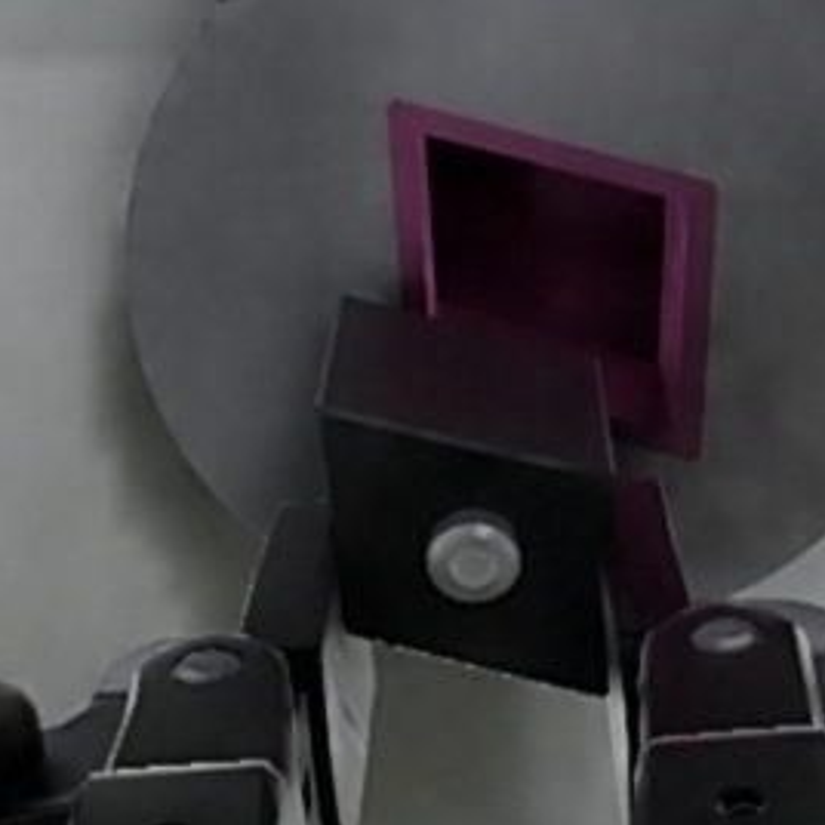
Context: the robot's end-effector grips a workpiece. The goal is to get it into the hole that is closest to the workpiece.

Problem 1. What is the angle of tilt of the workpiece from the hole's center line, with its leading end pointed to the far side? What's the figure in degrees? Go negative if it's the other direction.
1
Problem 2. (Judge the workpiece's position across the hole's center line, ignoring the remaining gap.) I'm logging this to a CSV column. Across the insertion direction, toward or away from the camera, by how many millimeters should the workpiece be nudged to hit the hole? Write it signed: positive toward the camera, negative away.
13.6
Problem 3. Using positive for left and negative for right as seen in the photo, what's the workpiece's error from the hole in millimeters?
+9.0 mm
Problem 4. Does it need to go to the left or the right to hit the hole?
right
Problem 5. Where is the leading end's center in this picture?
x=469, y=433
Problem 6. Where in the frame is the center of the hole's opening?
x=551, y=290
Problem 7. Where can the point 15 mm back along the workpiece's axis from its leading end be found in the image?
x=468, y=508
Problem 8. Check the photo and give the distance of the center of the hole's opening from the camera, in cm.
15.9 cm
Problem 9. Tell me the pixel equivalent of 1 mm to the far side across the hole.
9.1
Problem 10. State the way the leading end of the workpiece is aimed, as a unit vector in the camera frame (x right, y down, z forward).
[-0.09, -0.32, 0.94]
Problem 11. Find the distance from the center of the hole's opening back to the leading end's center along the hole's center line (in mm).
4.2
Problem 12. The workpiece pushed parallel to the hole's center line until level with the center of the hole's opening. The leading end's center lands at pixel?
x=469, y=414
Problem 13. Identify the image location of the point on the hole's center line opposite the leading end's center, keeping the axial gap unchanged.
x=553, y=307
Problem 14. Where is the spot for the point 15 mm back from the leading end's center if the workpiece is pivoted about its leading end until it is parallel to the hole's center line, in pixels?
x=469, y=509
